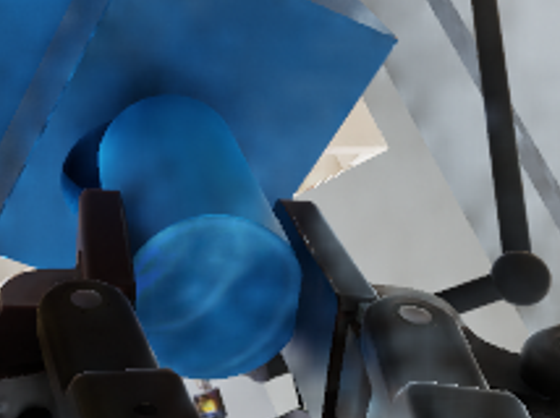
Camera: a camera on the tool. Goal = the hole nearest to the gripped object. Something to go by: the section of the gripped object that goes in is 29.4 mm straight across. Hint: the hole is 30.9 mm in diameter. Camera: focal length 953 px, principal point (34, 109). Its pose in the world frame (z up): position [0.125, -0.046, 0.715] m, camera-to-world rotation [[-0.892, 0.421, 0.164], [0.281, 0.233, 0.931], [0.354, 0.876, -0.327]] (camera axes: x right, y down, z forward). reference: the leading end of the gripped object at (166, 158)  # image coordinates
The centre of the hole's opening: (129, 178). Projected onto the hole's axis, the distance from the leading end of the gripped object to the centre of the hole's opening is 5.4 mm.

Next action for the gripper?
Tilt the gripped object's rear end 9.4° away from the camera, pivoting on its leading end. Move the gripped object 9.0 mm left and 5.6 mm away from the camera. Then guide it straight in.

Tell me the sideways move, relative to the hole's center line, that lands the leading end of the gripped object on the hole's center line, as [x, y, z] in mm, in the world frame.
[9.8, 2.9, 2.9]

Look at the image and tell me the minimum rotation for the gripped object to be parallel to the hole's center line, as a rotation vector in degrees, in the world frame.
[-9, 0, 0]

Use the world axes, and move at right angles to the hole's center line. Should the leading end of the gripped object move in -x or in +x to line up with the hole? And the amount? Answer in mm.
9.8 mm +x

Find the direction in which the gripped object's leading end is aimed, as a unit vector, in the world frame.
[0.01, 0.81, -0.59]
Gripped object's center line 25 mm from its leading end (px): (182, 207)
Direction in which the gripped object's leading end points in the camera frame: [0.01, -0.32, 0.95]
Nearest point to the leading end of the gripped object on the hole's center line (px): (133, 190)
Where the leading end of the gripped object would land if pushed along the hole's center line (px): (162, 146)
